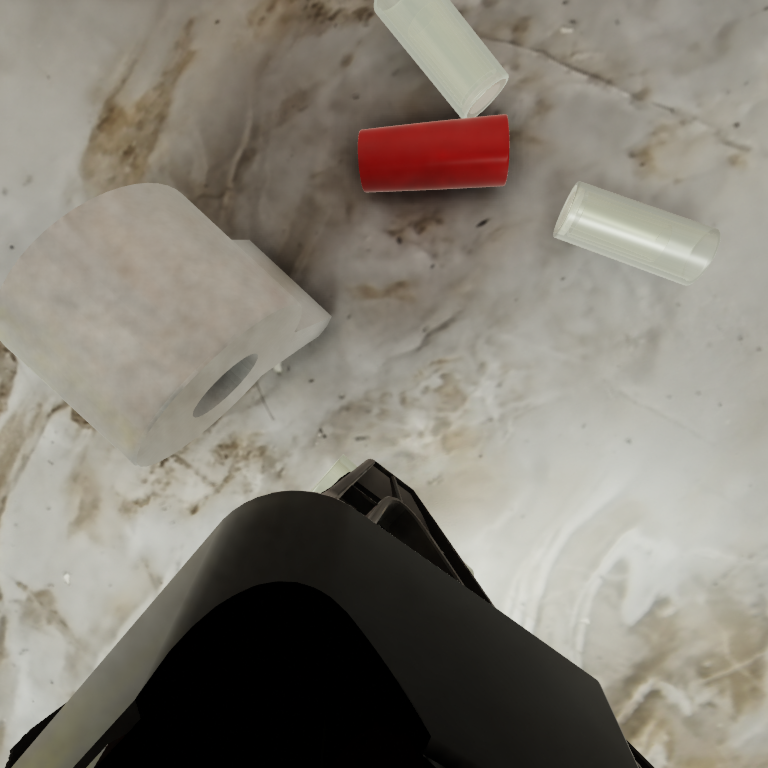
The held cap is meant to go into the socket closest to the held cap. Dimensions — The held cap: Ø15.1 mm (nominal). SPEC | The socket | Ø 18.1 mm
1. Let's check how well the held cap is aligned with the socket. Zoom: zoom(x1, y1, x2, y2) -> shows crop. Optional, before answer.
zoom(80, 310, 330, 560)
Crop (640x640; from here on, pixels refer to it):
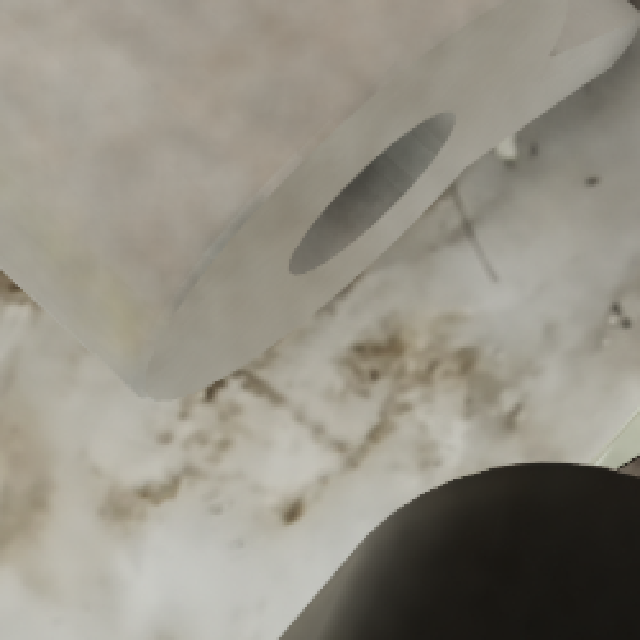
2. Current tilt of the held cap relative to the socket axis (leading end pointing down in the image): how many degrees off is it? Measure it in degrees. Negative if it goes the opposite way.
1
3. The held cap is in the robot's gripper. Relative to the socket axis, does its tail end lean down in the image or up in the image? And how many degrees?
Up, 1 deg
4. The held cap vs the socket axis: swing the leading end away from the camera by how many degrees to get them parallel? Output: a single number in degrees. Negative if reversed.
-1
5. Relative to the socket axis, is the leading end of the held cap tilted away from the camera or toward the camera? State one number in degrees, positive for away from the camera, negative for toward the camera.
1
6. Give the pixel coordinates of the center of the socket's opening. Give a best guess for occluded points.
(374, 193)
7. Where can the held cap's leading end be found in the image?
(612, 438)
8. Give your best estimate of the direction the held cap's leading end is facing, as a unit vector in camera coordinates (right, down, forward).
[-0.75, -0.66, 0.01]
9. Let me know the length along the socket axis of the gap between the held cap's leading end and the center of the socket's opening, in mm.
27.6 mm
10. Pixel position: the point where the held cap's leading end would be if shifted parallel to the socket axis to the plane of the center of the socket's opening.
(361, 207)
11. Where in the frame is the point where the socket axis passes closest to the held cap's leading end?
(625, 424)
